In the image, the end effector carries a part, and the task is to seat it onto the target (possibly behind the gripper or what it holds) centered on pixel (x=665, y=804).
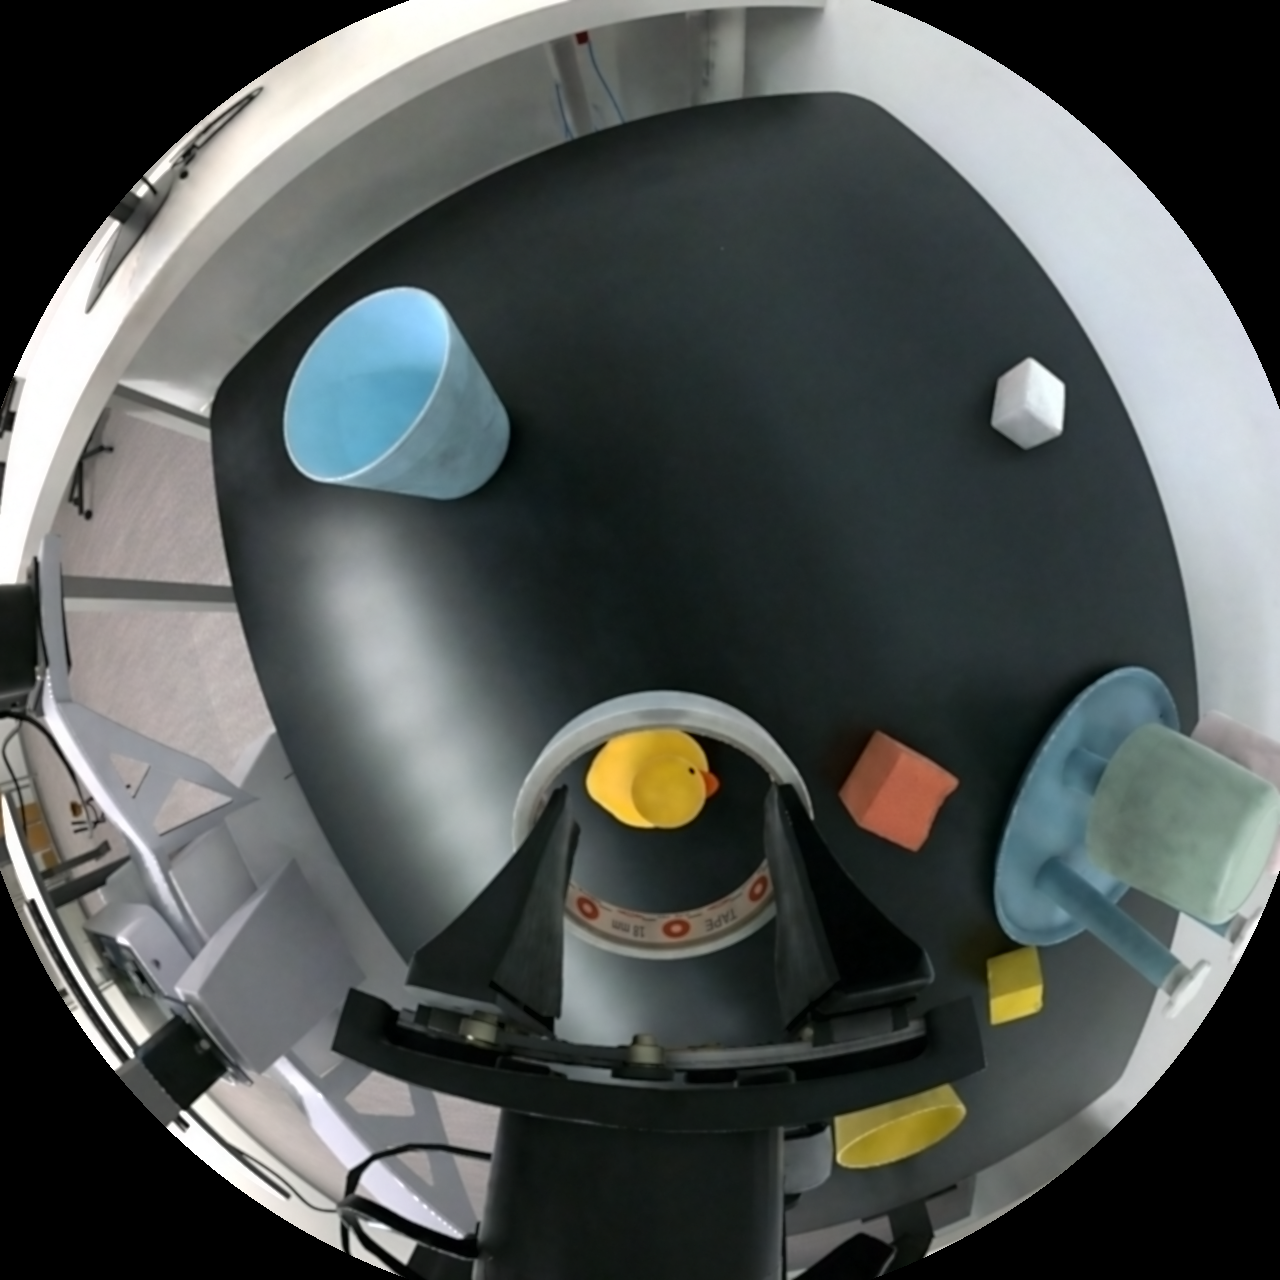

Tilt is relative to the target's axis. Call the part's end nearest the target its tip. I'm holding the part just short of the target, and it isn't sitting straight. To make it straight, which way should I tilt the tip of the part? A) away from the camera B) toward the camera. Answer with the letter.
A
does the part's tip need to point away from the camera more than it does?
yes
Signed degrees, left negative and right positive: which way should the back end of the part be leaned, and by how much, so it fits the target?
-5°
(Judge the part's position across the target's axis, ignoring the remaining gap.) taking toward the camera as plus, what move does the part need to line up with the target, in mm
-1 mm
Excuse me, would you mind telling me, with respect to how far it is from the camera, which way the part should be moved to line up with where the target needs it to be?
Farther from the camera
